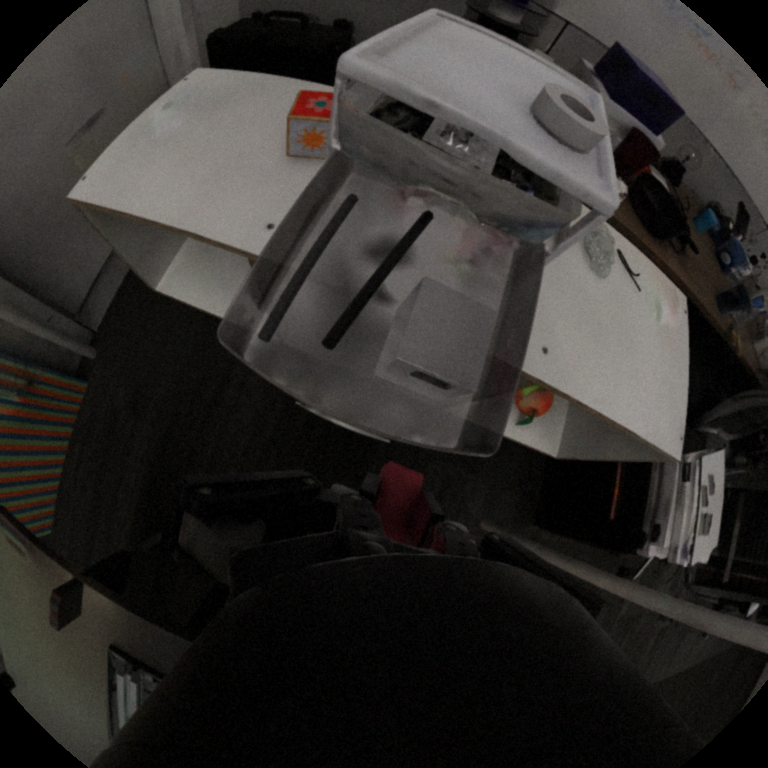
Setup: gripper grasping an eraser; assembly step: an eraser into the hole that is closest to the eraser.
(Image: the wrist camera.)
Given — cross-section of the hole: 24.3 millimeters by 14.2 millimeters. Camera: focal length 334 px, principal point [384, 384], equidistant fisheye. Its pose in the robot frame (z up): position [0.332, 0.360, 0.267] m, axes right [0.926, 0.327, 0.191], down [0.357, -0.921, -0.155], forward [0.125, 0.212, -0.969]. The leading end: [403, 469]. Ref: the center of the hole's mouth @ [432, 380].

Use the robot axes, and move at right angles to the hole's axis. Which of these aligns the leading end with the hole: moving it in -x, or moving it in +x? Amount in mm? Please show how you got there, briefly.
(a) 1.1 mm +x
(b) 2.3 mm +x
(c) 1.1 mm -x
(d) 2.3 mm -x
Move right ≈ -0.2 mm, along [0.96, 0.00, 0.27]
Move away from the camera ≈ -7.7 mm, along [0.27, 0.00, -0.96]
x: -0.2 × 0.96 + -7.7 × 0.27 = -2.3 mm
Answer: d
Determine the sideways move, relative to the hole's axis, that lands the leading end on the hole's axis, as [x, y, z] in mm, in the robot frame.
[-2.2, 0.0, 7.4]
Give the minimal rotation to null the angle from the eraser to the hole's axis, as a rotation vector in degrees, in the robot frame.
[25, 0, 4]
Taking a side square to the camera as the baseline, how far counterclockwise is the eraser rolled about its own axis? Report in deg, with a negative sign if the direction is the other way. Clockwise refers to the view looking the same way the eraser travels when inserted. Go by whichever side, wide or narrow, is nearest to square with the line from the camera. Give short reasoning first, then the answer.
Across its leading end, its midline runs from [385, 462] to [421, 477]
Square to the camera, that would run from [384, 464] to [422, 475]
So it's rolled about 17° clockwise
Answer: -17
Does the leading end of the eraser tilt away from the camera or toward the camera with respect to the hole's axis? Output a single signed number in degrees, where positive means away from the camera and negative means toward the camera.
26
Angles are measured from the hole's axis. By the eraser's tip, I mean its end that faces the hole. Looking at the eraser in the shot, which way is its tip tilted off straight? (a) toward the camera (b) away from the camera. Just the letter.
b
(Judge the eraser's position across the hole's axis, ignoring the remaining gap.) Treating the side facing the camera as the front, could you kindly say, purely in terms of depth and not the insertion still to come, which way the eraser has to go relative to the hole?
Toward the front
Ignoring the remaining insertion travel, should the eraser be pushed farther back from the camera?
No.
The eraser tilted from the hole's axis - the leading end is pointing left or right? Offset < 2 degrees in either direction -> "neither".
left
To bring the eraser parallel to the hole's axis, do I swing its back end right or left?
left
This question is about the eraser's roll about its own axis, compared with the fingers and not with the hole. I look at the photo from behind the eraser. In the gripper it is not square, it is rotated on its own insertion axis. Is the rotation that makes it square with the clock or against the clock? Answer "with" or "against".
against
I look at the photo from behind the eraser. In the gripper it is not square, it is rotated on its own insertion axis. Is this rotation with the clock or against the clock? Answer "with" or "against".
with
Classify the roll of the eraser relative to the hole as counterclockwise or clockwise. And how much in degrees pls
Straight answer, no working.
counterclockwise, 2 degrees
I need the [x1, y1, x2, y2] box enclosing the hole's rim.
[408, 370, 457, 390]
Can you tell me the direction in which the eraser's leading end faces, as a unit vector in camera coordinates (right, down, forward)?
[0.28, -0.74, 0.62]
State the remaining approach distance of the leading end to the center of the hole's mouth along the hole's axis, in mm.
50.3 mm
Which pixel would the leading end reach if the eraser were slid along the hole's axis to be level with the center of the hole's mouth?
[431, 384]
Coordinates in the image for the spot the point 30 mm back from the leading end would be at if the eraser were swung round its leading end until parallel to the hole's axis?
[385, 521]
